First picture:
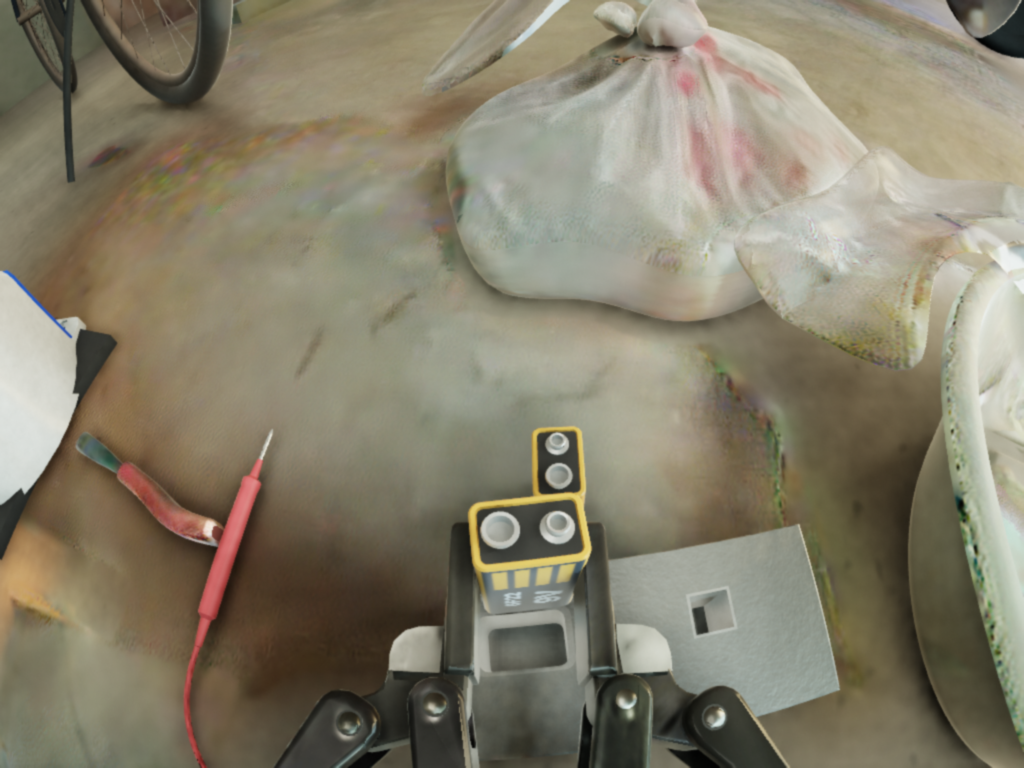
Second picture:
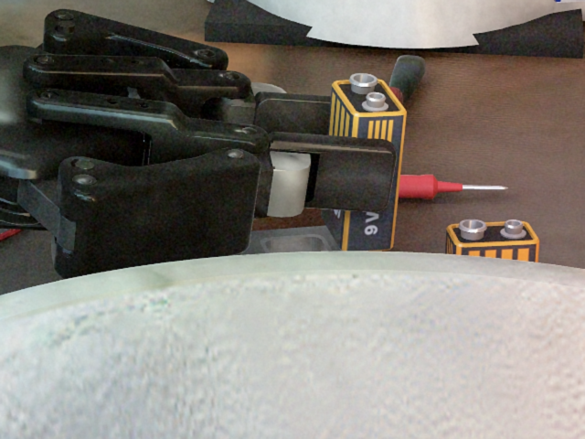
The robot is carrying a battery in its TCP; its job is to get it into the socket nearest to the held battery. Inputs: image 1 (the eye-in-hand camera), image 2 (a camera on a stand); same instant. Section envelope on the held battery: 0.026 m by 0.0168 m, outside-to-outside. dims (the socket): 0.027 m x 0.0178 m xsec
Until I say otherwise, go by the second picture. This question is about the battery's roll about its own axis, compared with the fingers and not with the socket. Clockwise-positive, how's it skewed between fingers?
-7°

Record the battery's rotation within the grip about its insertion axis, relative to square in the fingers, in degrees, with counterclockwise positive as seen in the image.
+7°

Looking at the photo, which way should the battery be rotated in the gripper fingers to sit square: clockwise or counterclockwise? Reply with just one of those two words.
clockwise

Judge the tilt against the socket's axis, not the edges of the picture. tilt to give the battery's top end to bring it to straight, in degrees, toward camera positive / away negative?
-4°

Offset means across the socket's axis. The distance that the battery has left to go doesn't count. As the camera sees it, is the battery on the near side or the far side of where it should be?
the far side

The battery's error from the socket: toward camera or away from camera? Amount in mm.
Away from camera, 1.1 mm.

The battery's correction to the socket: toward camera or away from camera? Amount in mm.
Toward camera, 1.1 mm.

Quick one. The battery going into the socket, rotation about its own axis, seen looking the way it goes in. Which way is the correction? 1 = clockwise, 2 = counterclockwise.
1

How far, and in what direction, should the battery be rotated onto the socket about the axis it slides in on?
2 degrees clockwise

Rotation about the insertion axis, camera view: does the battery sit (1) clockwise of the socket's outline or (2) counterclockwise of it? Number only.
2

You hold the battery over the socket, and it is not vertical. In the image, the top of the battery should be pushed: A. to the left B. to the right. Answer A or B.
A

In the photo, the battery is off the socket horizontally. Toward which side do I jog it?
The left side

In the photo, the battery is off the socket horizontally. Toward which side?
The right side

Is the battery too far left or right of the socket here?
right
